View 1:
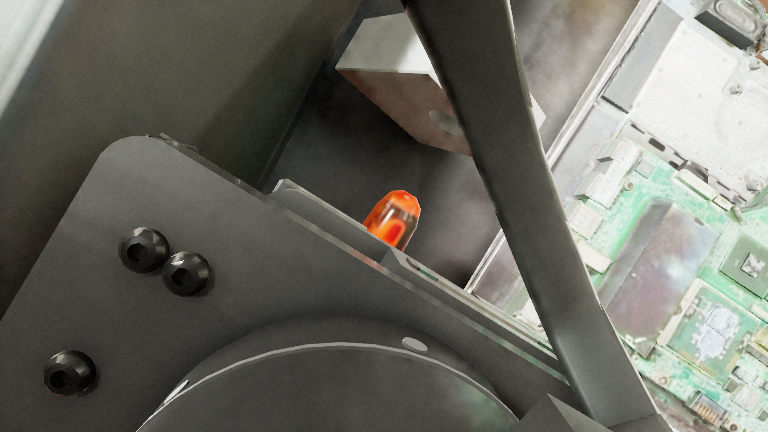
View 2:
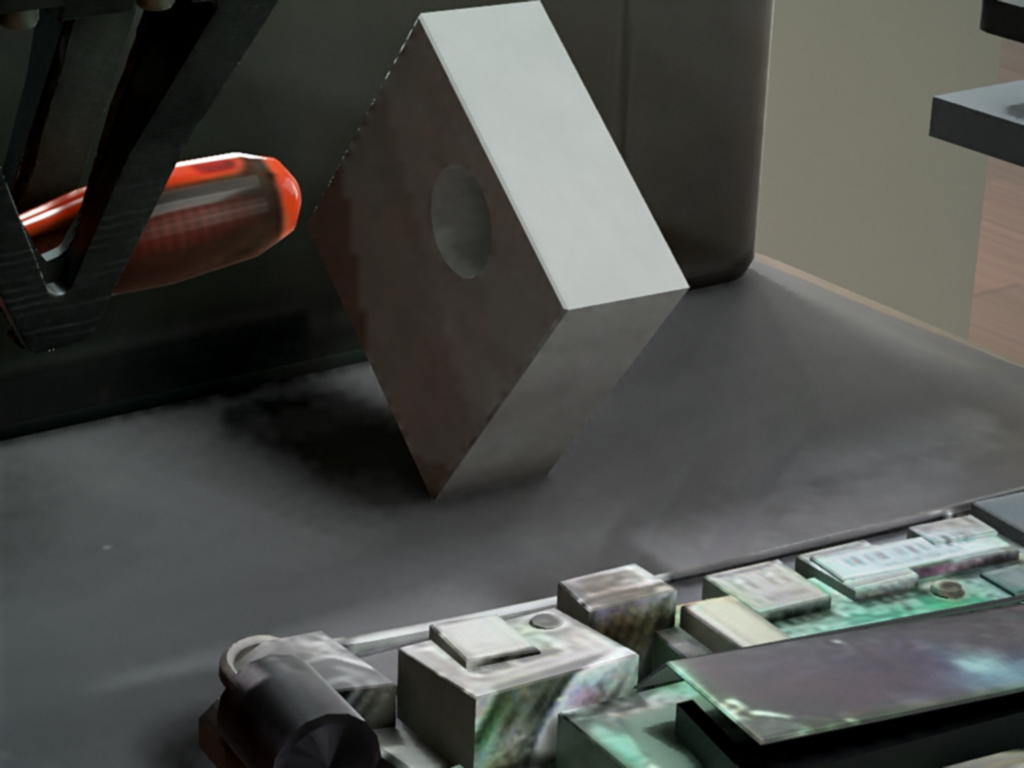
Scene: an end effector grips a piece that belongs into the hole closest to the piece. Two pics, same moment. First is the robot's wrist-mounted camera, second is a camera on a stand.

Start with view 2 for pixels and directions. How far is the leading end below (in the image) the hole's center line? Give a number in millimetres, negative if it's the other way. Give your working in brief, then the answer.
Leading end at [293, 192], hole at [460, 221]
Gap along the axis ≈ 33.4 mm
Pushed straight in, it lands at [461, 167]
Its miss has a component of 53.5 px up in the image
Scale that way ≈ 5.71 px/mm
Offset = 53.5 / 5.71 = 9.4 mm
Answer: -9.4
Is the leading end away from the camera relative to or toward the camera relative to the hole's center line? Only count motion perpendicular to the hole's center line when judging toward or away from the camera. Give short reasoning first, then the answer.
View 2: leading end at [293, 192], hole at [460, 221]
View 1: leading end at [410, 194], hole at [450, 125]
Let g be the gap along the axis, d the offset away from view 2's camera, and s the offset downward in view 2
s ≈ -9.4 mm
In view 2 it looks 27.0 mm out along the axis: 0.86 g + 0.51 d + 0.01 s = 27.0
In view 1 it looks 0.1 mm across the axis (right is positive): -0.96 d + 0.29 s = 0.1
Solving: g = 33.3 mm, d = -2.9 mm
Answer: toward
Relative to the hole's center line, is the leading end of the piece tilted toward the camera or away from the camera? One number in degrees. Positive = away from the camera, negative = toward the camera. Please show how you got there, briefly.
If it were straight, the piece would be seen about 63° from end-on
It's seen about 66° from end-on
Its rear end leans 66 - 63 = 3° away from the camera, so its leading end points toward the camera
Answer: -3
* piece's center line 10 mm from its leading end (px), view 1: [396, 216]
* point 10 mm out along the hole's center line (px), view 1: [438, 146]
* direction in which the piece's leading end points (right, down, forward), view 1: [0.53, -0.84, -0.09]
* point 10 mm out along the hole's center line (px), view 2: [412, 229]
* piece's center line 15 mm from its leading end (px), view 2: [213, 212]
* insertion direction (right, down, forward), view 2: [0.84, -0.17, 0.52]
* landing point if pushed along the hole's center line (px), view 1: [454, 118]
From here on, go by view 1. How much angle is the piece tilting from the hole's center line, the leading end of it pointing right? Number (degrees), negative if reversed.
1
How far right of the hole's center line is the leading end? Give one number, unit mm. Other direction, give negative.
0.1
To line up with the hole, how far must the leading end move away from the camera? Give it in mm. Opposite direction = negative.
9.8
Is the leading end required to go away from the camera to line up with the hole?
yes
